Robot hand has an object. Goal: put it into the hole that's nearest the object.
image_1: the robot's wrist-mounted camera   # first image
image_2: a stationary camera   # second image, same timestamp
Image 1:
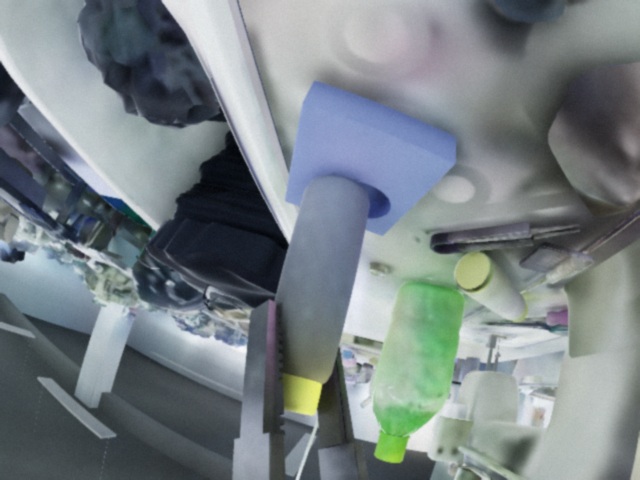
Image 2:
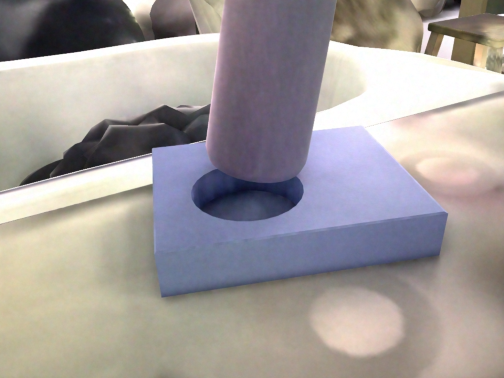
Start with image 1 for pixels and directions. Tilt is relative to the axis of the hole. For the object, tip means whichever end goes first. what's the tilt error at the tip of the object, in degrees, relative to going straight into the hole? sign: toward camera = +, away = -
-9°
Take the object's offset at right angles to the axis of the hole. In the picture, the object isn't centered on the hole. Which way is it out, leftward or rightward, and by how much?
Leftward, 12 mm
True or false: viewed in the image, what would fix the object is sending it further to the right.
True
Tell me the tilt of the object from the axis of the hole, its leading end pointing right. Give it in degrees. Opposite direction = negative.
-3
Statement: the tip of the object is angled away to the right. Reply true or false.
false
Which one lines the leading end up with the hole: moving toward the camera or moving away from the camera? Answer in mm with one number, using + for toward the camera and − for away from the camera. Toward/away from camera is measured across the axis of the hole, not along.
-7
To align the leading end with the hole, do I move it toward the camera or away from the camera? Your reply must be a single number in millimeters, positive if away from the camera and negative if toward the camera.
7
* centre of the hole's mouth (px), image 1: [357, 201]
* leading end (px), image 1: [337, 196]
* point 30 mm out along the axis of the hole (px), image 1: [345, 245]
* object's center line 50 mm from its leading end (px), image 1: [318, 273]
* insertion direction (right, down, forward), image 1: [0.28, -0.88, 0.38]
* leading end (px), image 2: [255, 159]
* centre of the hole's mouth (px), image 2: [247, 189]
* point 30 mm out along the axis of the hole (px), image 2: [243, 110]
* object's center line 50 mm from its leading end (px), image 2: [276, 23]
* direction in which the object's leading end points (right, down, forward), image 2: [-0.13, 0.85, 0.52]
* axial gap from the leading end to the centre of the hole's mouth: 5 mm
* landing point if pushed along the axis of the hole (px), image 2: [255, 170]
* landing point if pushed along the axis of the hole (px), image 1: [339, 189]
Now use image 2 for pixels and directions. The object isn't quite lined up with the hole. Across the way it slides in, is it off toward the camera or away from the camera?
away
